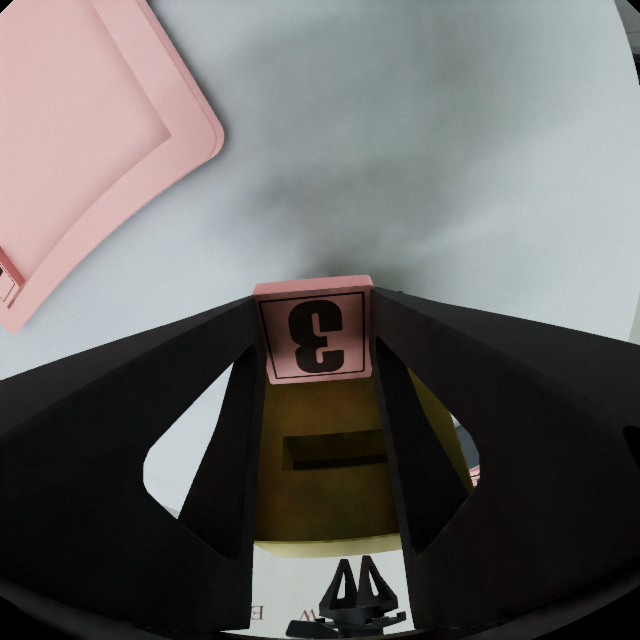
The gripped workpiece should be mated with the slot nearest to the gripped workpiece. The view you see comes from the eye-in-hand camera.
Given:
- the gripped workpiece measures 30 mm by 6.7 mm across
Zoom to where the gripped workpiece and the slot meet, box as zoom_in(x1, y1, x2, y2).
zoom_in(180, 230, 520, 570)
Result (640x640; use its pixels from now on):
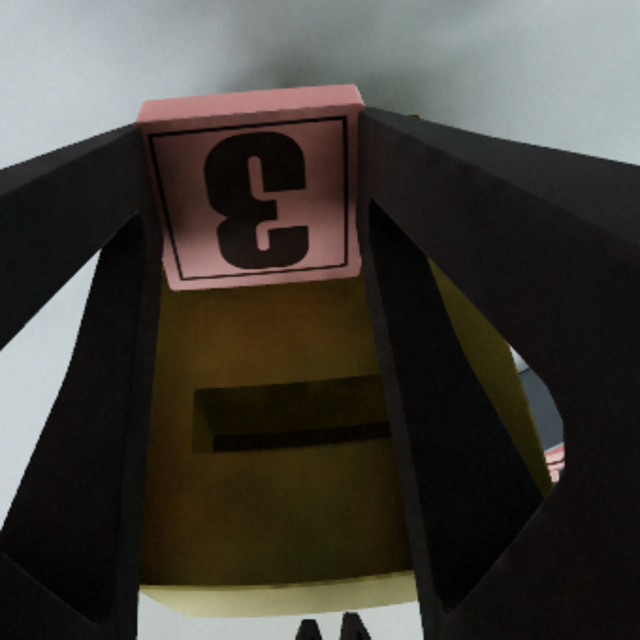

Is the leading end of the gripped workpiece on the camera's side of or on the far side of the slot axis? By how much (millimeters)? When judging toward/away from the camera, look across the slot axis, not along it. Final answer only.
far side, 22.1 mm

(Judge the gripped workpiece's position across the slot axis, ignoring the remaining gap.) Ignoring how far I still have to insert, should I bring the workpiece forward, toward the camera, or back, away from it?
I should bring it forward.

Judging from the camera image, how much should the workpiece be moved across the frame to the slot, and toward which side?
4.1 mm toward the right

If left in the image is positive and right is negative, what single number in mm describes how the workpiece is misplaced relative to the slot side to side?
+4.1 mm

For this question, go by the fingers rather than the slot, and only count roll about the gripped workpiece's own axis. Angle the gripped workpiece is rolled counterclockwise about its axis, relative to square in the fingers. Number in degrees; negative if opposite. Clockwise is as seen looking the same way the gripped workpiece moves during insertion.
1

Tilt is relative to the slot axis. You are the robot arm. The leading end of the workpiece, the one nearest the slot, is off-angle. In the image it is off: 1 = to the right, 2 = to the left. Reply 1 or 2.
2

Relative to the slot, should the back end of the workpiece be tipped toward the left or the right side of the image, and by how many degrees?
Toward the left side, 2 degrees

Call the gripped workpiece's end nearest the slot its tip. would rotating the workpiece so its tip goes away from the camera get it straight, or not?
yes

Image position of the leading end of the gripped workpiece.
x=264, y=270

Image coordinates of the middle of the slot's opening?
x=307, y=413

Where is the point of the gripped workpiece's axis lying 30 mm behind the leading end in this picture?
x=248, y=101

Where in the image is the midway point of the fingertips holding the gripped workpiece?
x=254, y=155

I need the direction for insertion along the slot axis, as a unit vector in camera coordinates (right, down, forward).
[0.09, 0.77, 0.63]

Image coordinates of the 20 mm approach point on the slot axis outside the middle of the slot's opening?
x=302, y=340

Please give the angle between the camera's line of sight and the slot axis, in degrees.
26°

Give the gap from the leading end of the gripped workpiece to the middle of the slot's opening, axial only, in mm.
8.0 mm

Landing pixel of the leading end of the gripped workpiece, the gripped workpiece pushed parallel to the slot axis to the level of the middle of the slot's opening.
x=268, y=300

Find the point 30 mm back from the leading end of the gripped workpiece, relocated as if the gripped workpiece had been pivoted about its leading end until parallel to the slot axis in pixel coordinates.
x=242, y=114

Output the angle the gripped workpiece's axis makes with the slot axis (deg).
7°
